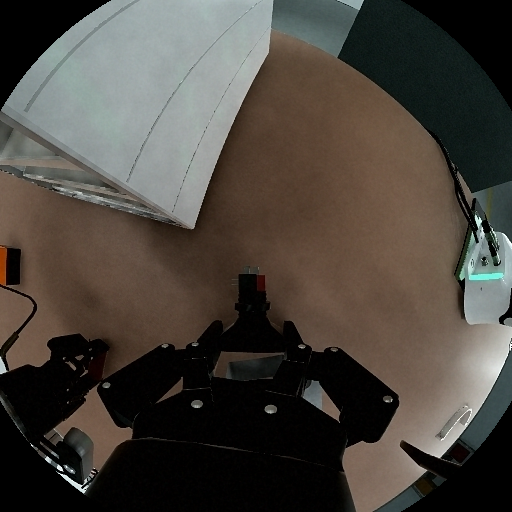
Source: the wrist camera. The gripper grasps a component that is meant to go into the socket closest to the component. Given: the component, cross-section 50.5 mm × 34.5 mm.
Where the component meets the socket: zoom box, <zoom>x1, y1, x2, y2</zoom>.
<zoom>130, 220, 340, 430</zoom>
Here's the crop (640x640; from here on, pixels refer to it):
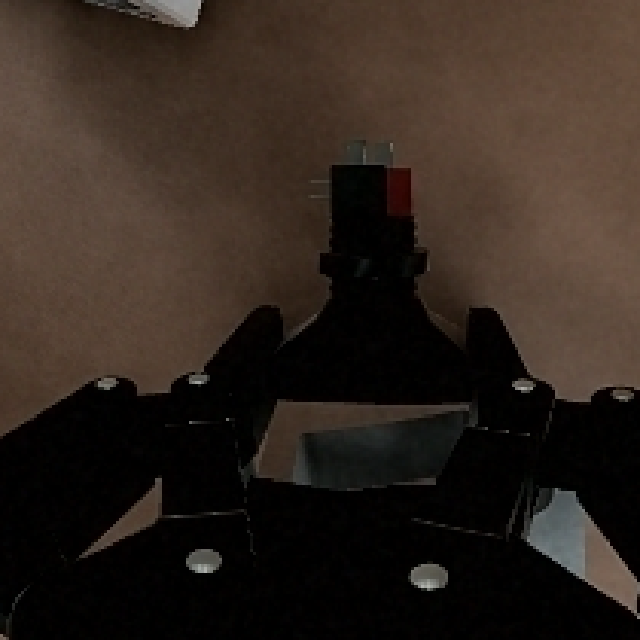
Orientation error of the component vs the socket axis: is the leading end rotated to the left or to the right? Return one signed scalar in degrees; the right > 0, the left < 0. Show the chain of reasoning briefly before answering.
Leading end at (374, 382)
50 mm back along its center line: (372, 197)
If it were straight, that would be at (345, 200)
The difference has a component of 27.8 px to the right
At about 3.91 px/mm, that's 27.8 / 3.91 = 7.1 mm
Its rear end leans asin(7.1 / 50) = 8° that way, so its leading end points to the left
Answer: -8
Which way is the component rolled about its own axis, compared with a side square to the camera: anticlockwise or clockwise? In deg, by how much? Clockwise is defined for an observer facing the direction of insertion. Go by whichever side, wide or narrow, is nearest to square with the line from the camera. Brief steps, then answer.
Across its leading end, its midline runs from (281, 379) to (469, 381)
Square to the camera, that would run from (280, 381) to (468, 379)
So it's rolled about 4° clockwise
Answer: Clockwise, 4°
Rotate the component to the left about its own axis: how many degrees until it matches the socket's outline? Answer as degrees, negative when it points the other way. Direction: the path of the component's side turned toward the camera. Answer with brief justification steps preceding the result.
Across its leading end, its midline runs from (281, 379) to (469, 381)
Matched to the socket, that would run from (279, 381) to (468, 378)
So it's rolled about 5° to the left
Answer: -5
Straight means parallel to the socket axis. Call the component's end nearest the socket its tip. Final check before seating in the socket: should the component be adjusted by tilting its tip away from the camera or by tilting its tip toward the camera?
It should be adjusted by tilting its tip 4° away from the camera.
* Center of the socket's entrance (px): (386, 450)
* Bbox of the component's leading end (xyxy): [266, 361, 474, 404]
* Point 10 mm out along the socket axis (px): (381, 420)
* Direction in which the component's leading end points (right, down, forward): [0.01, 0.99, -0.11]
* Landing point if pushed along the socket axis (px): (386, 450)
